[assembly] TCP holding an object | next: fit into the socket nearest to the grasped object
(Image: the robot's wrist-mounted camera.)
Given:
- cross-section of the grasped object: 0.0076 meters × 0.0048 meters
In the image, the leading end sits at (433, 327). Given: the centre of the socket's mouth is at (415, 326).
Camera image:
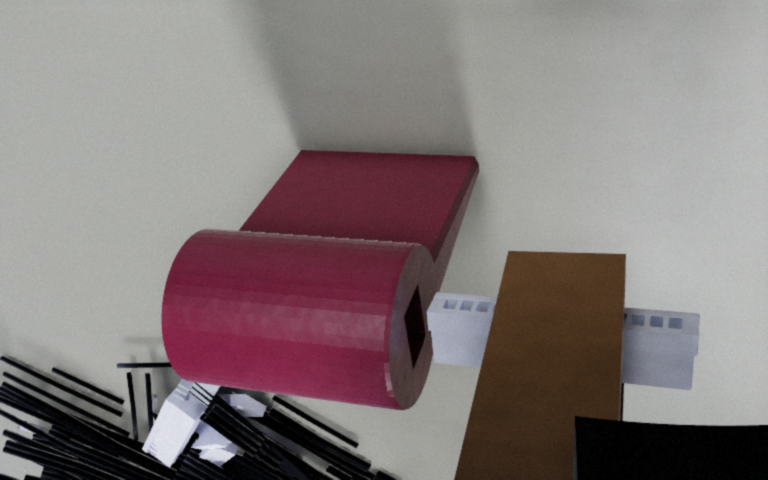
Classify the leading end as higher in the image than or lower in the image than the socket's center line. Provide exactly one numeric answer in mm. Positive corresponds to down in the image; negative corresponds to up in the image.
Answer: -0.2

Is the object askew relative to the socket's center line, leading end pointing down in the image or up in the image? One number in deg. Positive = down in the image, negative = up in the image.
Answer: 0

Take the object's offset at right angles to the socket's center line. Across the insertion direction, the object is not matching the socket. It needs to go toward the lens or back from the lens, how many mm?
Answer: Back from the lens, 1.8 mm.

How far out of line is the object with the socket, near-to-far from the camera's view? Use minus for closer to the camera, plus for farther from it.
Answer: -1.8 mm

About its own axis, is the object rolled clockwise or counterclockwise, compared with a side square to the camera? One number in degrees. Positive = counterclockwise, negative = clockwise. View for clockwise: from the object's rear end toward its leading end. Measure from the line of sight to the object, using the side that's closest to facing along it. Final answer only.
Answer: 34

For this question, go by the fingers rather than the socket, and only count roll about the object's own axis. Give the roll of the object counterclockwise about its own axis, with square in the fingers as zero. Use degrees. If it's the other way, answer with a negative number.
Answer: -10

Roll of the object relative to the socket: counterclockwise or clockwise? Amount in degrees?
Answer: Clockwise, 9°
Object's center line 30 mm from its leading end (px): (686, 351)
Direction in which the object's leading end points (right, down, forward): [-0.94, -0.06, 0.33]
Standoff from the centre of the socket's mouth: 2.8 mm
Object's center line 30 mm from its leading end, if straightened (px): (686, 353)
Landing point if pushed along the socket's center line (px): (411, 324)
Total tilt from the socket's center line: 0°
